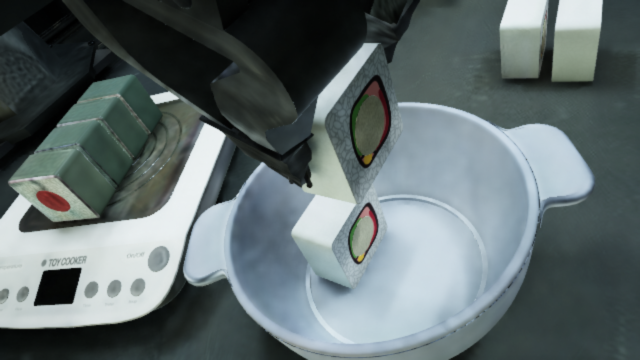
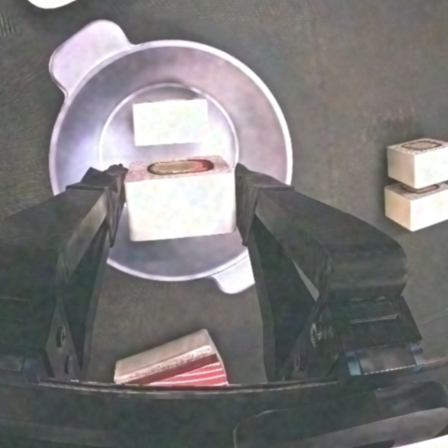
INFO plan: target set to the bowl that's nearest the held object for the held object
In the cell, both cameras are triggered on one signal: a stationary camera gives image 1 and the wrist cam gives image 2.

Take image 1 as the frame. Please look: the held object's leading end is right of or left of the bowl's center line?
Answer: Right
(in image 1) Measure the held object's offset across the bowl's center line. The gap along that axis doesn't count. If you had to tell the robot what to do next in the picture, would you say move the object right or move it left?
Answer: I'd say move it left.
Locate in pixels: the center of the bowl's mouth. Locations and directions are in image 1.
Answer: (365, 199)
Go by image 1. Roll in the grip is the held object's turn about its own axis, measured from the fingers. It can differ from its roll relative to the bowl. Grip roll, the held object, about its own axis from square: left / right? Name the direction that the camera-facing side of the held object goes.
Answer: Right
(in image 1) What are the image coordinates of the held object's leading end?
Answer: (356, 161)
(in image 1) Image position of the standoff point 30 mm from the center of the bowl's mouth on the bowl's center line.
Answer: (344, 142)
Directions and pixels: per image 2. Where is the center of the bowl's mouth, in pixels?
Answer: (173, 167)
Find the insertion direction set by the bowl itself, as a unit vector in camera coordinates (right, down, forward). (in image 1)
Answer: [0.31, 0.67, 0.68]
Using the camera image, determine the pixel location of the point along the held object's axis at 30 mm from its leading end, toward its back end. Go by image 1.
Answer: (331, 92)
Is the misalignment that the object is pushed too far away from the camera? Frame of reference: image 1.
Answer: No
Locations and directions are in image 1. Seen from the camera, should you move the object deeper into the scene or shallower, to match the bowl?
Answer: Deeper
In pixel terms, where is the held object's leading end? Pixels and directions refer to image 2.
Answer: (177, 182)
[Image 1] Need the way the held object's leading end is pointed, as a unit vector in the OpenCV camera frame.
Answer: [0.31, 0.66, 0.68]
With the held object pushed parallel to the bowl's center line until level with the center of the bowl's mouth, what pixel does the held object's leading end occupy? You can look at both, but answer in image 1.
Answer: (370, 200)
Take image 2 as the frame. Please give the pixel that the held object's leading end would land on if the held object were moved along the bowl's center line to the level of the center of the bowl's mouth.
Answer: (174, 172)
